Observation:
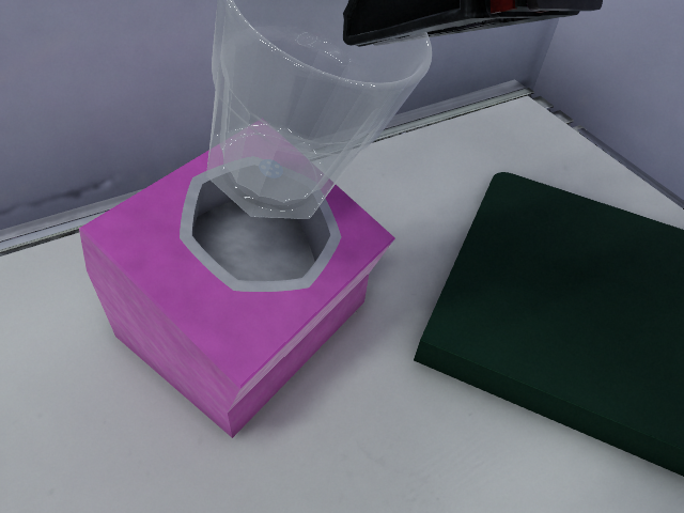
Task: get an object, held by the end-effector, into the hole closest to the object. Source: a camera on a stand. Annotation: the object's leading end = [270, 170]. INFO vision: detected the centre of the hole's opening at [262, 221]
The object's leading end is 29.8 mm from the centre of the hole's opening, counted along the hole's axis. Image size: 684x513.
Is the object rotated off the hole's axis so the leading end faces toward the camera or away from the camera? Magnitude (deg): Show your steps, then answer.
Leading end at [270, 170]
50 mm back along its center line: [300, 93]
If it were straight, that would be at [293, 98]
The difference has a component of 7.9 px away from the camera
At about 1.62 px/mm, that's 7.9 / 1.62 = 4.9 mm
Its rear end leans asin(4.9 / 50) = 6° that way, so its leading end points toward the camera
Answer: 6° toward

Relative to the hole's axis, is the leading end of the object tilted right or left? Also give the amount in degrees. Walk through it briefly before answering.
Leading end at [270, 170]
50 mm back along its center line: [300, 93]
If it were straight, that would be at [293, 98]
The difference has a component of 5.1 px right
At about 2.37 px/mm, that's 5.1 / 2.37 = 2.2 mm
Its rear end leans asin(2.2 / 50) = 3° that way, so its leading end points left
Answer: 3° left

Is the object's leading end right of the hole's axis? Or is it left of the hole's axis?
left

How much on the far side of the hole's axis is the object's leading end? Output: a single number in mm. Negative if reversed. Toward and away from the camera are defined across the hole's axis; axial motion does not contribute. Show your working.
Leading end at [270, 170], hole at [262, 221]
Gap along the axis ≈ 29.8 mm
Pushed straight in, it lands at [259, 203]
Its miss has a component of 15.9 px away from the camera
Scale that way ≈ 1.51 px/mm
Offset = 15.9 / 1.51 = 10.5 mm
Answer: 10.5
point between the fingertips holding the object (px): [359, 12]
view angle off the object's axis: 45°
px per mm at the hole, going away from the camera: 1.5
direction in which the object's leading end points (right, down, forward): [-0.36, 0.55, 0.76]
